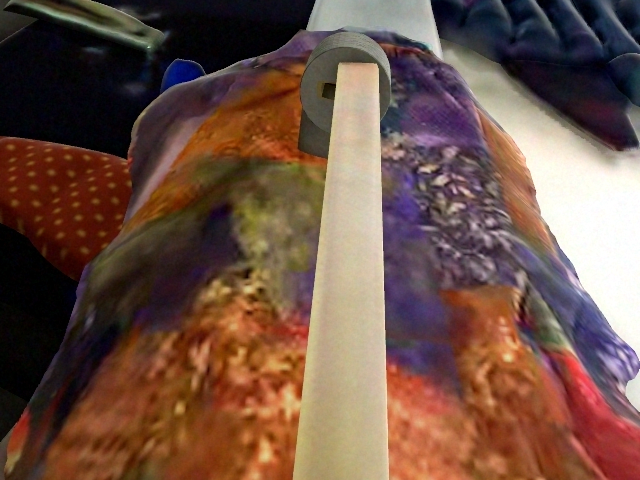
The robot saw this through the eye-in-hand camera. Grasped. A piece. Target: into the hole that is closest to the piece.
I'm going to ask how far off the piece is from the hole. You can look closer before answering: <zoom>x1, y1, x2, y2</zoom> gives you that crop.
<zoom>280, 0, 420, 140</zoom>
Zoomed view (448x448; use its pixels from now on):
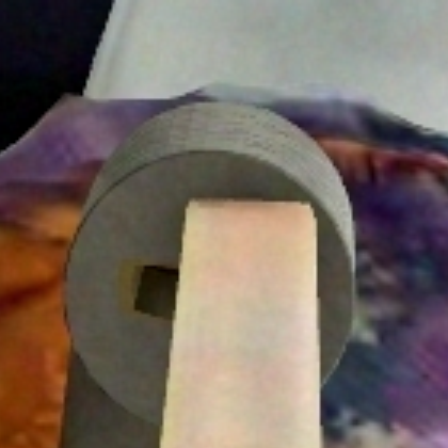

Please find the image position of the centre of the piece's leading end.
[251, 206]

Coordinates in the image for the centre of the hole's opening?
[208, 300]

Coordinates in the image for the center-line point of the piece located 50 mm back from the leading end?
[245, 344]

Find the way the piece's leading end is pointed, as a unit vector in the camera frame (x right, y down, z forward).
[0.07, -0.64, 0.77]

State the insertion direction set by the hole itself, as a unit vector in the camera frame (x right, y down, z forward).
[0.09, -0.55, 0.83]

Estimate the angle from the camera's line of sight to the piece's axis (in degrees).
22.4°

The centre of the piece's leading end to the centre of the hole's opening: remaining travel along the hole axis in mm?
1.1 mm

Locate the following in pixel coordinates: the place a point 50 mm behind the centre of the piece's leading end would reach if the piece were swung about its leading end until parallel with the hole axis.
[240, 309]

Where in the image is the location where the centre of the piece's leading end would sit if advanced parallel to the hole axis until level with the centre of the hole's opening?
[251, 204]

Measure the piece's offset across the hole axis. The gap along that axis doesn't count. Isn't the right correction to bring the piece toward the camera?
No

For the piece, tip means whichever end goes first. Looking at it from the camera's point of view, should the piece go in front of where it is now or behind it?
behind

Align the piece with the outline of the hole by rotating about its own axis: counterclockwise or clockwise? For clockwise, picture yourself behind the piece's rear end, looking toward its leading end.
Clockwise

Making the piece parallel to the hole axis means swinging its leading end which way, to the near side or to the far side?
Far side

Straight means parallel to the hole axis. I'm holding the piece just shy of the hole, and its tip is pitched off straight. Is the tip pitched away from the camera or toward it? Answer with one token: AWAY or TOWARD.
TOWARD

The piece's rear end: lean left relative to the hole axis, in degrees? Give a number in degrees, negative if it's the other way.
-1.6
